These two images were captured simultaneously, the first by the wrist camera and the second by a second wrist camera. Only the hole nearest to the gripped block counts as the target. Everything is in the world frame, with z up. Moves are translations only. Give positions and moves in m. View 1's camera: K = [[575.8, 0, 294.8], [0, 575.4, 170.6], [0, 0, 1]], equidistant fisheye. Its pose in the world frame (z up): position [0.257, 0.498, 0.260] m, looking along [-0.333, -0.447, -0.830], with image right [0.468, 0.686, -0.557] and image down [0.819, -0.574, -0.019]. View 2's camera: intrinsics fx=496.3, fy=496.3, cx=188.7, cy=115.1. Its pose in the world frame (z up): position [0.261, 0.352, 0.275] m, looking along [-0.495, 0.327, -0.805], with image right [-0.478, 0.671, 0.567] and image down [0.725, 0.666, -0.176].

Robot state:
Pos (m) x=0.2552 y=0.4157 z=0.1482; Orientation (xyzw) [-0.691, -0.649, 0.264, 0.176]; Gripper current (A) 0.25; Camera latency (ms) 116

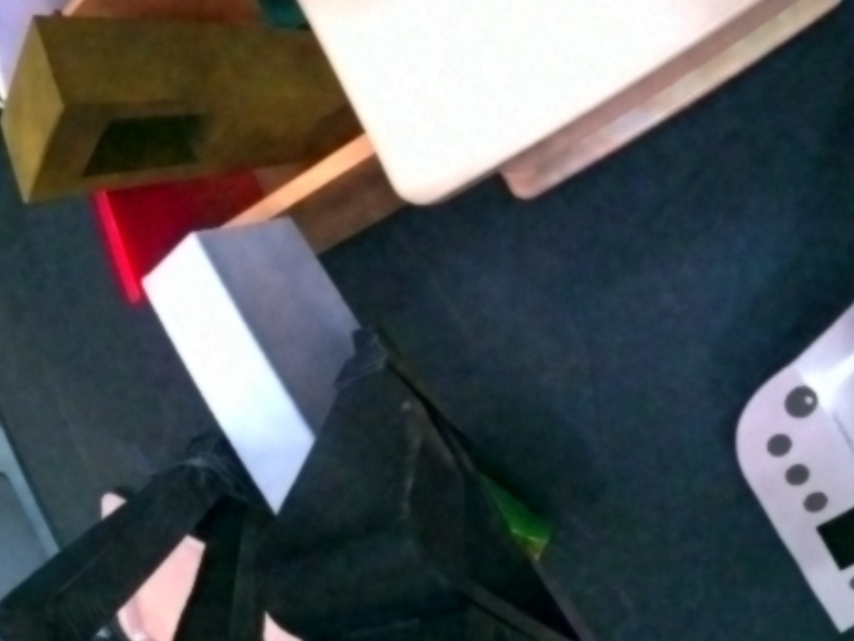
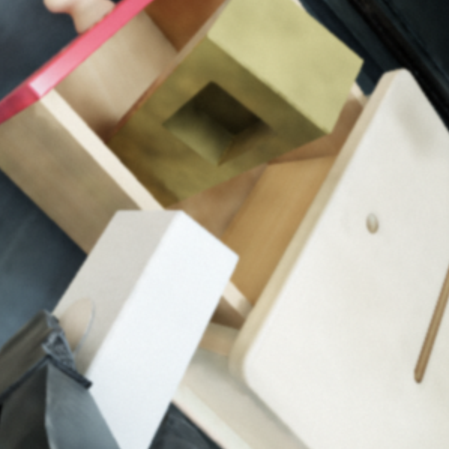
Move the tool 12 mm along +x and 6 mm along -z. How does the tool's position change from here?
x=0.0120 y=0.0000 z=-0.0060
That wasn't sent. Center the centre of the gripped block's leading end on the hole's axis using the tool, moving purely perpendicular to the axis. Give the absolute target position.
x=0.2552 y=0.4111 z=0.1460
